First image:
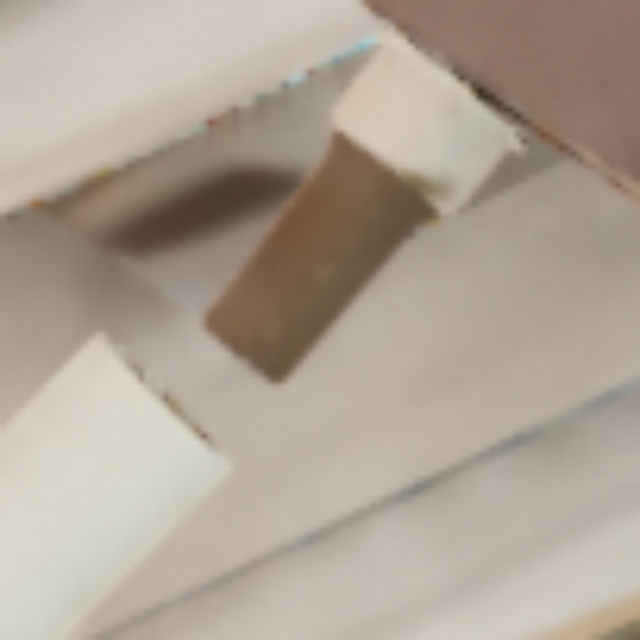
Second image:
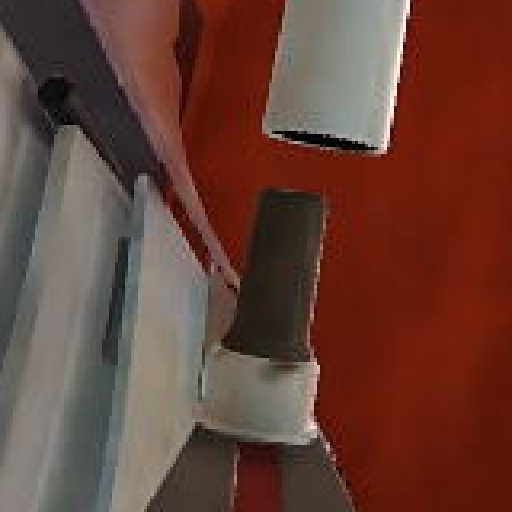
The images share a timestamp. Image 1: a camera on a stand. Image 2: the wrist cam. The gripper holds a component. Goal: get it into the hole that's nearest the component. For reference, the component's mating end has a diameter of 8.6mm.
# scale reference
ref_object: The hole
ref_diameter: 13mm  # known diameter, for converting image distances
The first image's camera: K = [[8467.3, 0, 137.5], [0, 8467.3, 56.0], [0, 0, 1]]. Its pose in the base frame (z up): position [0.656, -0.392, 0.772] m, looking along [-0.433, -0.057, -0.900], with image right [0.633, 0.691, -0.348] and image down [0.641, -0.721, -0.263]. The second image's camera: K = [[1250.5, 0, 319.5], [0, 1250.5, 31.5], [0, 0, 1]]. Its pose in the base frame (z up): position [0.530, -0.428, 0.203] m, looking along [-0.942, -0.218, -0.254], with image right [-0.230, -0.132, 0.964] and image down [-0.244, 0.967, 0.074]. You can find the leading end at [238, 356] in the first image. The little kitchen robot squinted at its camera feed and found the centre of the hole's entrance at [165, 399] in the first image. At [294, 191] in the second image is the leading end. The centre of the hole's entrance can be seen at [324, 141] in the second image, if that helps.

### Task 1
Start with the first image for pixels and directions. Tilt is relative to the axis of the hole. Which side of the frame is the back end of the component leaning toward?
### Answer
Left
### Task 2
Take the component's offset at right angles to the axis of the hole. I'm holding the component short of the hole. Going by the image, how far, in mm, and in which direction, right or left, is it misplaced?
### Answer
1.7 mm, right
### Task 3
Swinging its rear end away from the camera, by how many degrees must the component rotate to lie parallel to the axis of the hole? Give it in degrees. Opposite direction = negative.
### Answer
-6
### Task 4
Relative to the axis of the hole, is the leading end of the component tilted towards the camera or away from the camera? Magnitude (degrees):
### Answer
towards, 6°
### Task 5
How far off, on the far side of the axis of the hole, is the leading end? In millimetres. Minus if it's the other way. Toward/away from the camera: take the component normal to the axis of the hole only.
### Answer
1.8
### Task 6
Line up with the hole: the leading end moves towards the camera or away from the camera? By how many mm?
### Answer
towards, 1.8 mm
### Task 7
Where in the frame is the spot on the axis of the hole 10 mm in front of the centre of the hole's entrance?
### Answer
[254, 309]
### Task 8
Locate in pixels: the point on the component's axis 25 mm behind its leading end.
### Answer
[436, 109]
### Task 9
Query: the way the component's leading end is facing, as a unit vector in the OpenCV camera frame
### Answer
[-0.62, 0.78, -0.07]
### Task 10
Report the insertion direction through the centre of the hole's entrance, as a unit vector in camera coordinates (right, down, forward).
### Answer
[-0.70, 0.71, 0.03]
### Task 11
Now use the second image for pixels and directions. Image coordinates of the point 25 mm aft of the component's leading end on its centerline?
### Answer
[257, 404]
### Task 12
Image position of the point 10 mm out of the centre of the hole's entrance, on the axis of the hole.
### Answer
[310, 225]
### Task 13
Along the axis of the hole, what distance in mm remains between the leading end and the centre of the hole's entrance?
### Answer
6.4 mm
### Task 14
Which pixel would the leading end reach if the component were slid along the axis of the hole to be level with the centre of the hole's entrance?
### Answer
[303, 138]
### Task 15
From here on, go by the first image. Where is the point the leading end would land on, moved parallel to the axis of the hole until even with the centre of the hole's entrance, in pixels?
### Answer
[182, 414]
